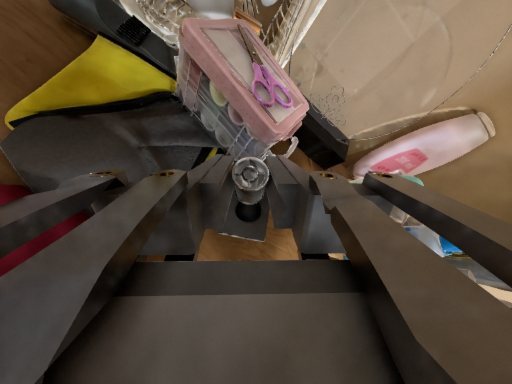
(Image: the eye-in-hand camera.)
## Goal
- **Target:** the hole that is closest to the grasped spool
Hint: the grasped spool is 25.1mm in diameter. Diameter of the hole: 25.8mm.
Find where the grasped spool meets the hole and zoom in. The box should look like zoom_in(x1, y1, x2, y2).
zoom_in(210, 130, 310, 230)
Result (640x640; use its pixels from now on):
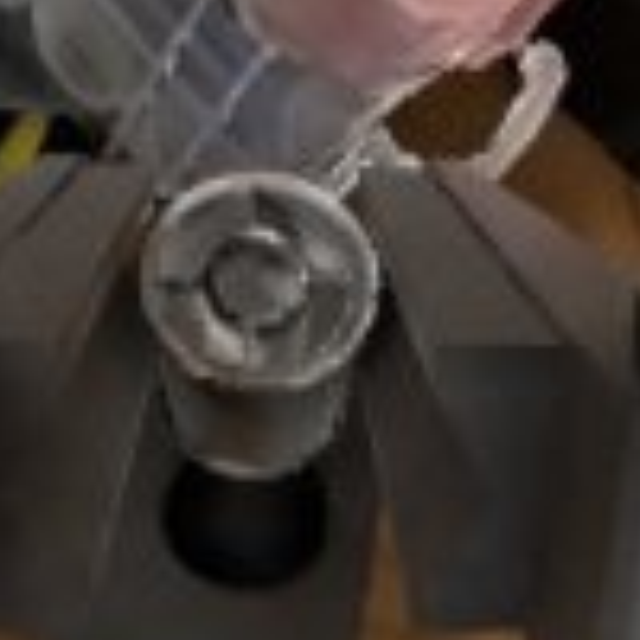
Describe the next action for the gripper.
Move the grasped spool 0.8 mm left and 11.8 mm down in the image. Then push it straight in.
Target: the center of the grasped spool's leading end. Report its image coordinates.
x=254, y=387
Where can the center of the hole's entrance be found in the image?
x=246, y=499
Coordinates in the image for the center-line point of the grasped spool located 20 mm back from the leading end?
x=256, y=328
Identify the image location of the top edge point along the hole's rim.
x=248, y=413
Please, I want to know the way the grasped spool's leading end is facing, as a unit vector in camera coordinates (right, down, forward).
[-0.05, 0.33, 0.94]
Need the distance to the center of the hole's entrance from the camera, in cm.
13.9 cm
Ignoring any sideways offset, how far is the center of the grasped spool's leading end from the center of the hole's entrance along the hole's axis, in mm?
Hard to tell from nearly end-on: roughly 11 to 26 mm. A look from the side would settle it.
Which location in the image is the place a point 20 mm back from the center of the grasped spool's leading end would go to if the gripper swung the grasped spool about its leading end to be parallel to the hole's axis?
x=255, y=329
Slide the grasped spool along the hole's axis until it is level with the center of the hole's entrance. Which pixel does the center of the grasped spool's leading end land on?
x=253, y=420
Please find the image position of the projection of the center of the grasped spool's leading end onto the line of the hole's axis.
x=246, y=474
